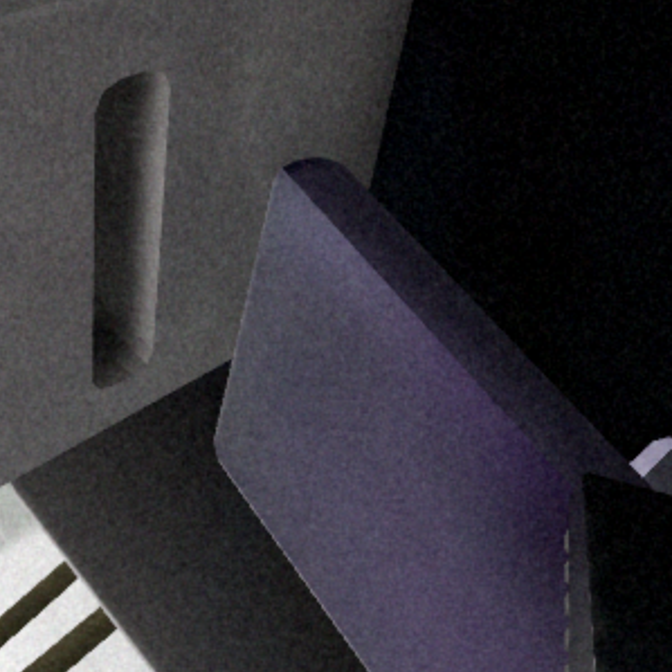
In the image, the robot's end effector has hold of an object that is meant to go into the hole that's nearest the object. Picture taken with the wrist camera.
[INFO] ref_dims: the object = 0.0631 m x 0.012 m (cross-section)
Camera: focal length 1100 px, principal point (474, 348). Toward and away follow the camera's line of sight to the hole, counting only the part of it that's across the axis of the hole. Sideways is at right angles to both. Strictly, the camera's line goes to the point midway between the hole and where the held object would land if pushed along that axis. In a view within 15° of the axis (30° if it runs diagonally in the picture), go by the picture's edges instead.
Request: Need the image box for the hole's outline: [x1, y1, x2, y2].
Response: [92, 62, 171, 397]
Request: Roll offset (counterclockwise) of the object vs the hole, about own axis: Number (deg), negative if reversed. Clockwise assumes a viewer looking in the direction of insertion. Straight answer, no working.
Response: -5
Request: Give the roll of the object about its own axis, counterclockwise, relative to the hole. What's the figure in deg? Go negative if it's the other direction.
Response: -5
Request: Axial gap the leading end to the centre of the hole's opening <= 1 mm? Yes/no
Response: no
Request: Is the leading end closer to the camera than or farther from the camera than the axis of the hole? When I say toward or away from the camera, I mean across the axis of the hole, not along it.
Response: farther
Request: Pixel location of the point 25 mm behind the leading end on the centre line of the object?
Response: (348, 416)
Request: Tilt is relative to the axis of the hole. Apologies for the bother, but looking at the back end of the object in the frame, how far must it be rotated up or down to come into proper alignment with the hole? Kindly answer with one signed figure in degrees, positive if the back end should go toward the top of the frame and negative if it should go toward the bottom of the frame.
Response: +8°
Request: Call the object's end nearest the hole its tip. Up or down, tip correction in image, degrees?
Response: Down 8°
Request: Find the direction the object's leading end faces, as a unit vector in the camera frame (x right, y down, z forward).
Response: [-0.60, -0.65, 0.46]
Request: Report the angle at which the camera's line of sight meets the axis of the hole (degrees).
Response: 54
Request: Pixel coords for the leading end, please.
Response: (263, 310)
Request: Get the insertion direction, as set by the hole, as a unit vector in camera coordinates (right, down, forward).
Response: [-0.73, -0.59, 0.33]
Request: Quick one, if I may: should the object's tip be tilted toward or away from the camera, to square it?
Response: Toward
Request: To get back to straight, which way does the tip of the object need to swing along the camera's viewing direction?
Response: Toward the camera
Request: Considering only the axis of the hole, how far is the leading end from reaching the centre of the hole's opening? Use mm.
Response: 20.2 mm
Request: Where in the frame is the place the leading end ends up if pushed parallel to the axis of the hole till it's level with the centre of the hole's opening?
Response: (181, 240)
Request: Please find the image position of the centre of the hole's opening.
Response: (128, 247)
